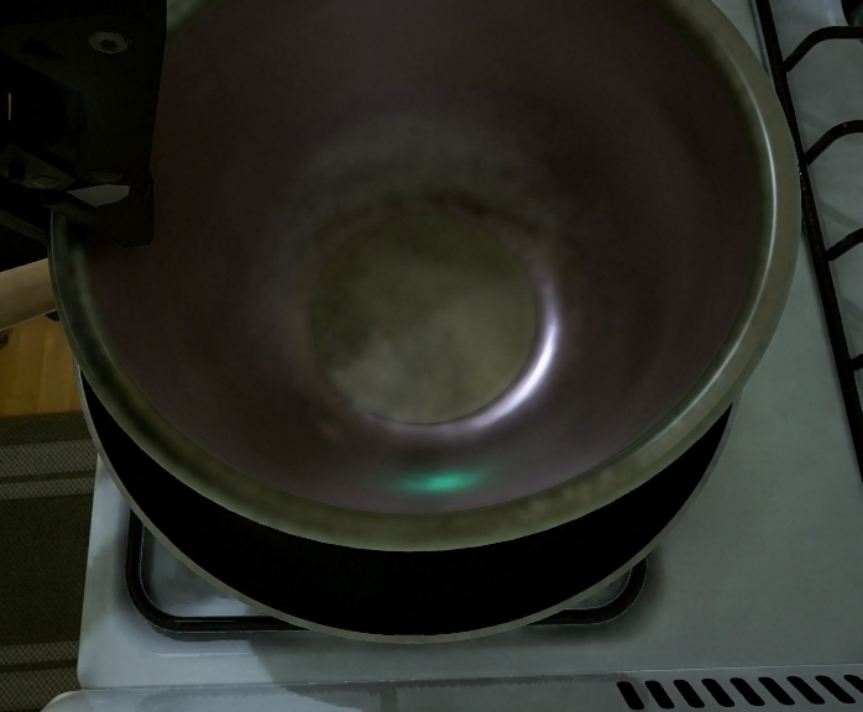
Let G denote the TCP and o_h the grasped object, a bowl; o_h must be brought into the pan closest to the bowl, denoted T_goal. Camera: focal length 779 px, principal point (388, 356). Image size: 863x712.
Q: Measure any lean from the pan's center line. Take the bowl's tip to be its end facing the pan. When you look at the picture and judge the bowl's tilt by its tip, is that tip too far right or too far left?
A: The tip is too far right.

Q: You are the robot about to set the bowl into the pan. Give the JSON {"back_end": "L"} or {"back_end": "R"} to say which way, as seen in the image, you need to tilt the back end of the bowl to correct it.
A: {"back_end": "R"}

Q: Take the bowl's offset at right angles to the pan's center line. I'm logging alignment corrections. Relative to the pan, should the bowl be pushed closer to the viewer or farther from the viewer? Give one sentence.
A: It should be pushed farther from the viewer.

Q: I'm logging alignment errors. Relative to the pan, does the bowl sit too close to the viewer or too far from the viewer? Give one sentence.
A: It sits too close to the viewer.

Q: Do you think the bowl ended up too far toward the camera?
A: Yes

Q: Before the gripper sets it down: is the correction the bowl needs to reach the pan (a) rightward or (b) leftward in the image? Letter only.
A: b

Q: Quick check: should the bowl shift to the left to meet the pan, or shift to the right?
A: It should shift to the left.
